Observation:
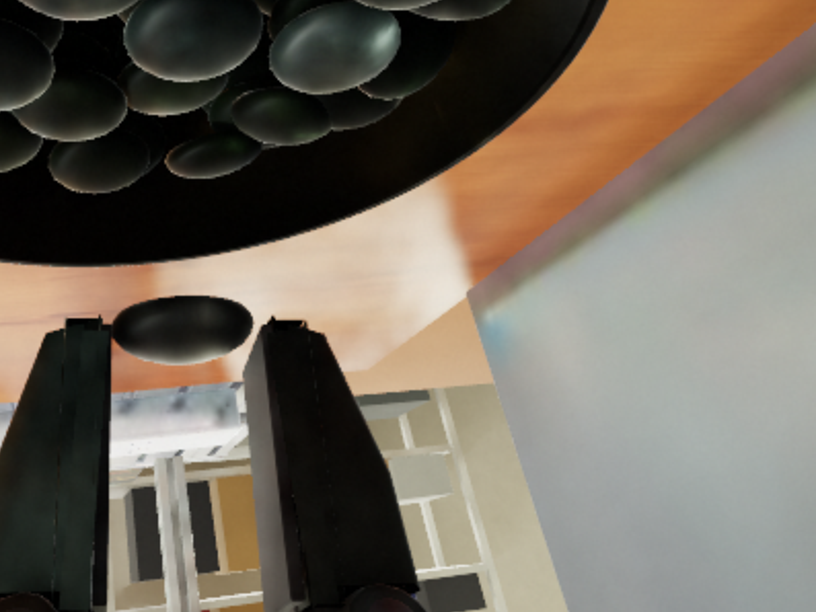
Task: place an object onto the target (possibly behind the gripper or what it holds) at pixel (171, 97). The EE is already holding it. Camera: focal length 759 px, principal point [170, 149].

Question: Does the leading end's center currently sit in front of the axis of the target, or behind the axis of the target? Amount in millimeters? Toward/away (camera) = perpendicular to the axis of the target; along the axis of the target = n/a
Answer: 2.2 mm in front

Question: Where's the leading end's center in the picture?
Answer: [181, 315]

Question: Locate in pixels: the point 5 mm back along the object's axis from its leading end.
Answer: [183, 348]

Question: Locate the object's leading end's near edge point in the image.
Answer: [177, 291]

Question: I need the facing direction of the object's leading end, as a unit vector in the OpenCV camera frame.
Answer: [-0.05, -0.87, 0.50]

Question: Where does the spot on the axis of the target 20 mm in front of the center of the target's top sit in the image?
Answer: [185, 197]

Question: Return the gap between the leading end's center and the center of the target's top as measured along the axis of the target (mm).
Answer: 40.4

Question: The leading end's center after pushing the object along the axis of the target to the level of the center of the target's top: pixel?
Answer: [153, 92]

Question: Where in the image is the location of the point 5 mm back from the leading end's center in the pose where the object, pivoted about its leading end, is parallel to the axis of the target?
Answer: [185, 348]
